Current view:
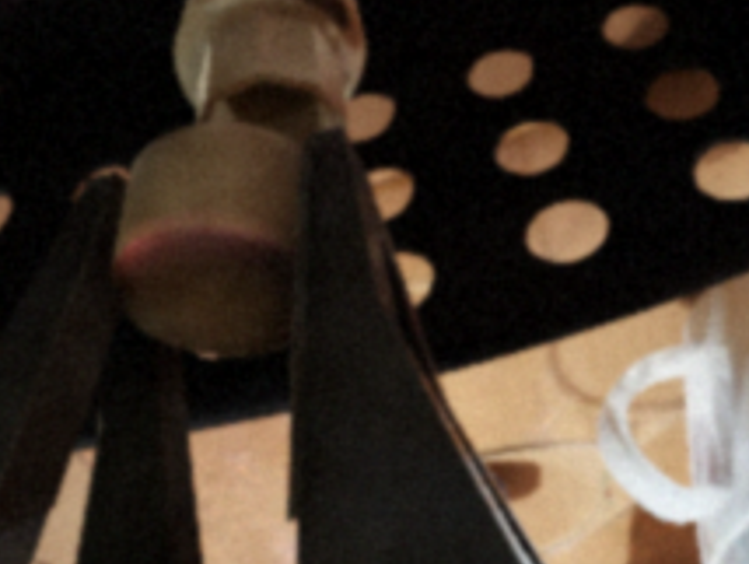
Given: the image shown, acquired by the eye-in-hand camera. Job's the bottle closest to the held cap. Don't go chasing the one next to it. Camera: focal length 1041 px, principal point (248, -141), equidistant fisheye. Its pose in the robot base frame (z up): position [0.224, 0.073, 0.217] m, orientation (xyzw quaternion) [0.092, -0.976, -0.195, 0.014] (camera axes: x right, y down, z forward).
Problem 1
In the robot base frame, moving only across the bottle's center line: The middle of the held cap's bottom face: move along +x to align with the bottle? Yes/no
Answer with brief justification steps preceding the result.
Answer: Move right ≈ 5.5 mm, along [-0.98, -0.18, 0.00]
Move farther from the camera ≈ -0.1 mm, along [-0.18, 0.98, 0.00]
x: 5.5 × -0.98 + -0.1 × -0.18 = -5.4 mm
Answer: No
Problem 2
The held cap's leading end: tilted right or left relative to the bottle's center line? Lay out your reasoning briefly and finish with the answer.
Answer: Leading end at (229, 191)
20 mm back along its center line: (215, 303)
If it were straight, that would be at (226, 297)
The difference has a component of 10.8 px left
At about 8.3 px/mm, that's 10.8 / 8.3 = 1.3 mm
Its tail end leans asin(1.3 / 20) = 4° that way, so its leading end points right
Answer: Right
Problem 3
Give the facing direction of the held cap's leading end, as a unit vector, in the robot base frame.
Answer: [-0.05, -0.07, -1.00]
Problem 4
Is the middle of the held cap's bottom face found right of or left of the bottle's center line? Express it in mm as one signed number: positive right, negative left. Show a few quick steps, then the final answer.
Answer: Leading end at (229, 191), bottle at (270, 135)
Gap along the axis ≈ 12.6 mm
Pushed straight on, it lands at (232, 135)
Its miss has a component of 38.2 px left
Scale that way ≈ 6.89 px/mm
Offset = 38.2 / 6.89 = 5.5 mm
Answer: -5.5
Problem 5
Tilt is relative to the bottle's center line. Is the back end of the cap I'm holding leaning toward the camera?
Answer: No.
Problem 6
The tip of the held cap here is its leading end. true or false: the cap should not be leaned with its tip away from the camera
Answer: false
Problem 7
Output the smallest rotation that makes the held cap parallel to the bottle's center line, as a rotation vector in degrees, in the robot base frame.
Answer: [4, -3, 0]
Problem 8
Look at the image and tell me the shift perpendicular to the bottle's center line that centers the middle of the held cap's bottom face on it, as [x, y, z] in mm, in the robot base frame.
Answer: [-5.4, -1.1, 0.0]
